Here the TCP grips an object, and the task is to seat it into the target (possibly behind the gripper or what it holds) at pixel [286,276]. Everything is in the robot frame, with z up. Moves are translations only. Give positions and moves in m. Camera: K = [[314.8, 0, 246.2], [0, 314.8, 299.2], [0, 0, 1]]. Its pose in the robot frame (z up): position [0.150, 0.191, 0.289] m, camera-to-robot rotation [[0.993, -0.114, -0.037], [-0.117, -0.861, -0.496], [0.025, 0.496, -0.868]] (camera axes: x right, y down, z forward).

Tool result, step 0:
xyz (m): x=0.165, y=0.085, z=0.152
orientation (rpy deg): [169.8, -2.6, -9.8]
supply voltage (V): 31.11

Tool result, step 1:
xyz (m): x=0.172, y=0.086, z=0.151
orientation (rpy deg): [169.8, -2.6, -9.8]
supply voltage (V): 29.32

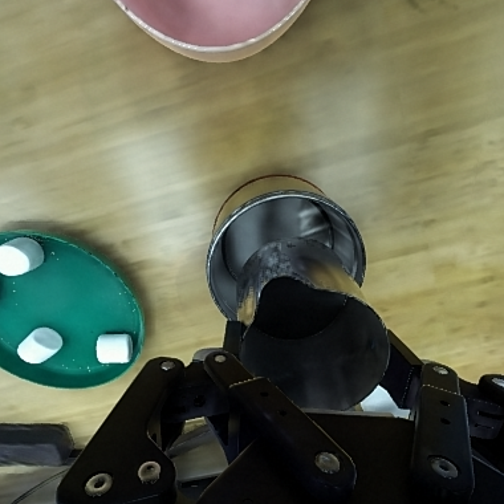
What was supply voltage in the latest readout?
29.32 V
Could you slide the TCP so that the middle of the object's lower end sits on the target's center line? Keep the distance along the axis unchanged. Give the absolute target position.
x=0.169, y=0.096, z=0.151
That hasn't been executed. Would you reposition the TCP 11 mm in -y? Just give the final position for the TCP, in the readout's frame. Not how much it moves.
x=0.172, y=0.075, z=0.151
